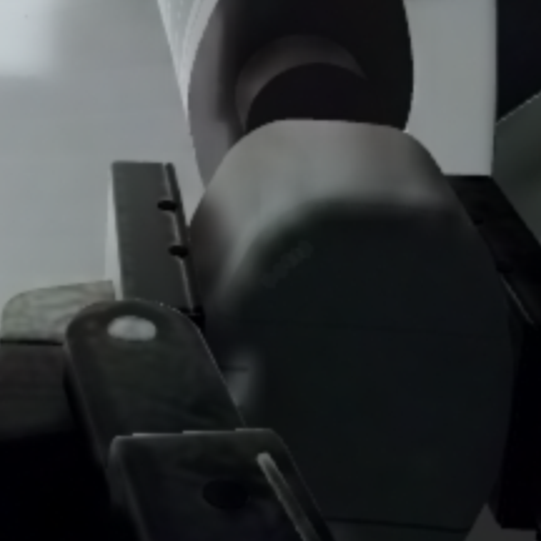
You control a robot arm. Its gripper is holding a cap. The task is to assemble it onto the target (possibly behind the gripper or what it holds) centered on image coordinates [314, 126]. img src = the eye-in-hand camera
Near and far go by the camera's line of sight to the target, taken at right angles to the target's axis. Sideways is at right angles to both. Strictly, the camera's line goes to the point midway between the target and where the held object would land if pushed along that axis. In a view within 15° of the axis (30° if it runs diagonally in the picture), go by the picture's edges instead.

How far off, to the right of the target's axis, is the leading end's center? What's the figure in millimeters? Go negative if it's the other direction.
-8

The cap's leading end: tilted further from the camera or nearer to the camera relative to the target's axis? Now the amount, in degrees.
0°

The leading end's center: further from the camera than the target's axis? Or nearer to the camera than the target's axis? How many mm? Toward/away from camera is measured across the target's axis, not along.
further, 2 mm

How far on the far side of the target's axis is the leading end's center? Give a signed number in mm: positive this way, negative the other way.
2

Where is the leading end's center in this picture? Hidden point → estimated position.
(310, 316)

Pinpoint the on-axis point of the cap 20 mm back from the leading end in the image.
(347, 422)

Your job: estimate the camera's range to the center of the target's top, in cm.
19.9 cm

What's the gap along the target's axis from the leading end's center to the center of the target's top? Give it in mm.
42 mm

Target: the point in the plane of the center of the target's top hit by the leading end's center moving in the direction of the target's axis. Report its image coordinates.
(258, 159)

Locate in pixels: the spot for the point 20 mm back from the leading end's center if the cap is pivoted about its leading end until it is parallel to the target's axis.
(346, 423)
